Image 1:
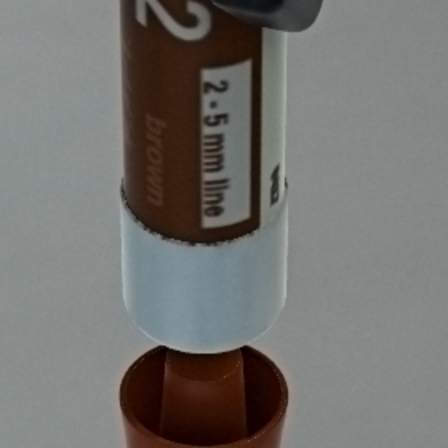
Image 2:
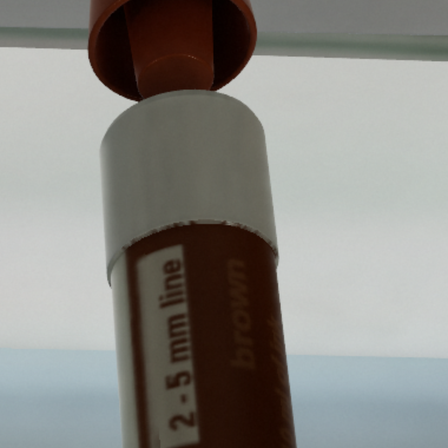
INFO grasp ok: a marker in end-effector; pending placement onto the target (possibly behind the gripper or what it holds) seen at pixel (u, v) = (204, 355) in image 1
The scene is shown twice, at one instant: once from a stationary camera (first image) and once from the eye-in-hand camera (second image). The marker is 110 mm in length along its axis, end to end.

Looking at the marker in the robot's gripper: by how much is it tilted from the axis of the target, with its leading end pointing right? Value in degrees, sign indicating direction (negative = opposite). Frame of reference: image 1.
0.5

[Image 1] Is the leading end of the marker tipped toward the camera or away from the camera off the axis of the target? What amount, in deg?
away, 4.0 degrees

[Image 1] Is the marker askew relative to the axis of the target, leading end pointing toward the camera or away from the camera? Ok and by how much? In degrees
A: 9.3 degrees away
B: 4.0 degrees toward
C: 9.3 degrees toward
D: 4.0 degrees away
D
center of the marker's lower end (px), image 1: (204, 298)
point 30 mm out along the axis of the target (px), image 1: (208, 143)
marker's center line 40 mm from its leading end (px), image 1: (205, 19)
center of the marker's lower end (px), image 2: (180, 139)
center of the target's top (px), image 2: (175, 83)
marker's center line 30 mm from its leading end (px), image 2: (204, 381)
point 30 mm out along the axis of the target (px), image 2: (198, 303)
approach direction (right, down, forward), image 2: [0.00, -0.87, 0.49]
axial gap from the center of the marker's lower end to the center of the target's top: 8 mm
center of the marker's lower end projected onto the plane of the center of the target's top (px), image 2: (174, 82)
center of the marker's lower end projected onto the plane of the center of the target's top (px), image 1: (203, 354)

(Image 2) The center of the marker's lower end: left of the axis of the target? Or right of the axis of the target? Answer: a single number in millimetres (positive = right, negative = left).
0
